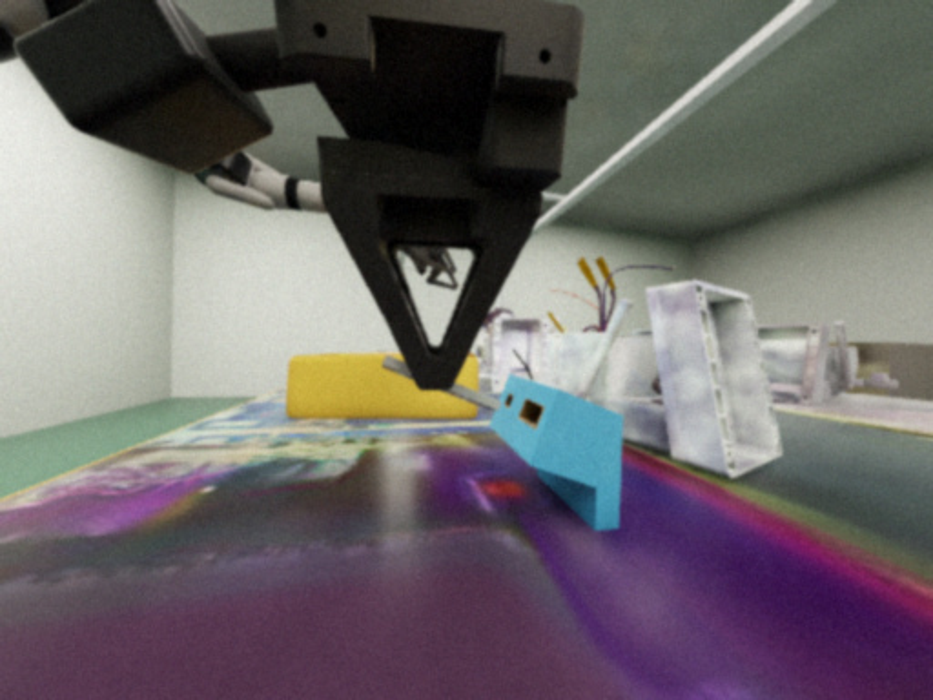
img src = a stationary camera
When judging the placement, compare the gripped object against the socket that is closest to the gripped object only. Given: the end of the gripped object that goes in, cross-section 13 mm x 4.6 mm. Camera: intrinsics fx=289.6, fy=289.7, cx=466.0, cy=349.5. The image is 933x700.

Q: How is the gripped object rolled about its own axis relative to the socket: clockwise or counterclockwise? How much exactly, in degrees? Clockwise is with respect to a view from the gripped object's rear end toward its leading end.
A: Unclear from this view: probably between 2° clockwise and 29° counterclockwise. I'd look again from closer, or from another side.
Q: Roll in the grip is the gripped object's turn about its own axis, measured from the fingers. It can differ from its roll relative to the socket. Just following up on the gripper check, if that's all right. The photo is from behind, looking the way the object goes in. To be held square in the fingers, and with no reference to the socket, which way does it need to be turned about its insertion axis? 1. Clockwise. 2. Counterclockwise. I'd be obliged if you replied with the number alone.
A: 1
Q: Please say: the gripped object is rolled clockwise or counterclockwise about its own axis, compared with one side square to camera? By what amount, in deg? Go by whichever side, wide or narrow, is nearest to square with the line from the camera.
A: Unclear from this view: somewhere between 12° clockwise and 19° counterclockwise. A closer look or another angle would help.
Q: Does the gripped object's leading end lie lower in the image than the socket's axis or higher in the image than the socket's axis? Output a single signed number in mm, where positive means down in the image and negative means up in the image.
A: +3
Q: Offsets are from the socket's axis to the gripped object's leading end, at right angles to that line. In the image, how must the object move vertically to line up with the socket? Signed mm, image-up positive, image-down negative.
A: +3 mm
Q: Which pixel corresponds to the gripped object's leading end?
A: (494,405)
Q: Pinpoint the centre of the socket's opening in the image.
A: (530,412)
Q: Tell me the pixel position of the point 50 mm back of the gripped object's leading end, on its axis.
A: (394,365)
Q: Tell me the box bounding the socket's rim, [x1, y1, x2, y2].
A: [519, 399, 543, 428]
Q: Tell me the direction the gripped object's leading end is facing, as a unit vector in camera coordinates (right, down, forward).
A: [0.90, 0.39, 0.20]
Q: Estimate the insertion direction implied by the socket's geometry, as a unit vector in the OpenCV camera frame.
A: [0.90, 0.37, 0.21]
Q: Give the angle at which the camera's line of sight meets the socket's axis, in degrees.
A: 62°
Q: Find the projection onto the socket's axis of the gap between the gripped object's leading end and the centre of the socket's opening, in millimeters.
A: 18 mm
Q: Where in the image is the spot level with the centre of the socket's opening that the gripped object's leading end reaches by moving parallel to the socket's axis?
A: (526,418)
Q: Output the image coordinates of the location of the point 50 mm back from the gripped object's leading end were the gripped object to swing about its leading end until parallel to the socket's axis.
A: (393,367)
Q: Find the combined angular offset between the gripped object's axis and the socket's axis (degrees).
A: 1°
